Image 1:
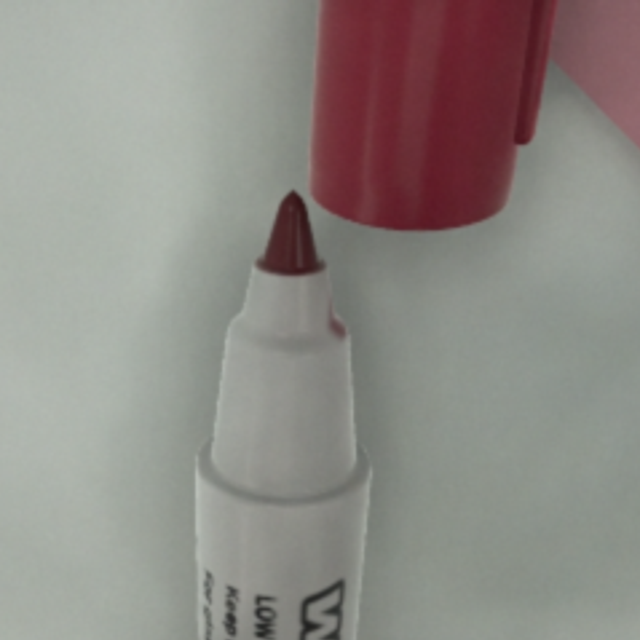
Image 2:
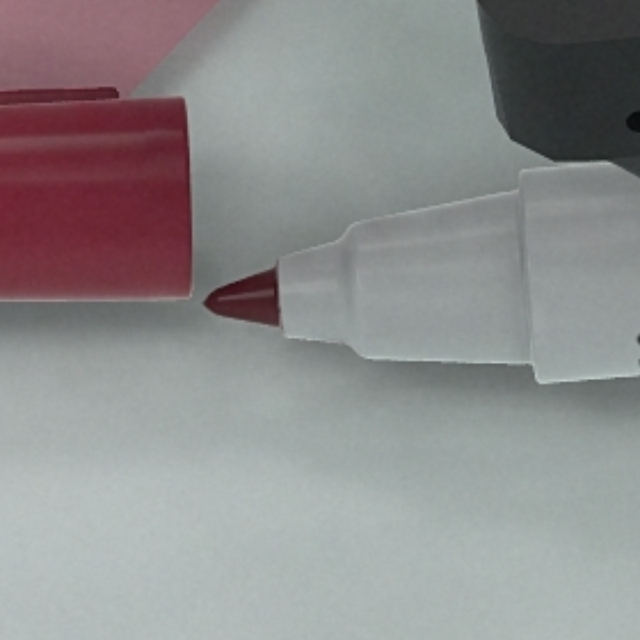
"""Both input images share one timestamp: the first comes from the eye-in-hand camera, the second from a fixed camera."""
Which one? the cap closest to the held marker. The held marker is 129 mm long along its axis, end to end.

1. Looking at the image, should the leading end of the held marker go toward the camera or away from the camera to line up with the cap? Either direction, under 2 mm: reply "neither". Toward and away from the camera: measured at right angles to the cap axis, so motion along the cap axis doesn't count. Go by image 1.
neither
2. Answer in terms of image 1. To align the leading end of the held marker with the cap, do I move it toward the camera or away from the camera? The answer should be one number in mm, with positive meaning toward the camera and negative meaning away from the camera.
1
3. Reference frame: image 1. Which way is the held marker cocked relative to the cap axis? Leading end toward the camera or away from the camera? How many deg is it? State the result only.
6° away
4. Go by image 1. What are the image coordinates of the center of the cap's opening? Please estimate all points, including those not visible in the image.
x=407, y=190
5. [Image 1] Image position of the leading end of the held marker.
x=293, y=188
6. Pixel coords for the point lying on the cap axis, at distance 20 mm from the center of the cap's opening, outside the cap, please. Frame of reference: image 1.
x=385, y=405
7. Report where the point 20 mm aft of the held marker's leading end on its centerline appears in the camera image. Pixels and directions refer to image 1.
x=284, y=410
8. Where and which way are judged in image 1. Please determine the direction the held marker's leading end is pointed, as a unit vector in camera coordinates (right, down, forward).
[0.00, -0.85, -0.53]
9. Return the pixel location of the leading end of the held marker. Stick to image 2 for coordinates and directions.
x=201, y=303
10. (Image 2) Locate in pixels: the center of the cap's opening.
x=188, y=197
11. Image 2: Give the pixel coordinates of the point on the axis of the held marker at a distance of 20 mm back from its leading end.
x=461, y=282
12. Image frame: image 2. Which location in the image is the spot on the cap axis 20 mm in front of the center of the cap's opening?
x=448, y=190
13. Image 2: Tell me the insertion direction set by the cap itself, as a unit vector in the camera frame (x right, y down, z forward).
[-1.00, 0.03, -0.05]
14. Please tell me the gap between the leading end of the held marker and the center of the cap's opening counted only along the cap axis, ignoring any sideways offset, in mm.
1
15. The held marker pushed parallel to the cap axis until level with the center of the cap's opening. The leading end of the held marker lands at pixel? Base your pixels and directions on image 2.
x=192, y=304
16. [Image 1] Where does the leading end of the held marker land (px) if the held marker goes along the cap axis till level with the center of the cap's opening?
x=293, y=181
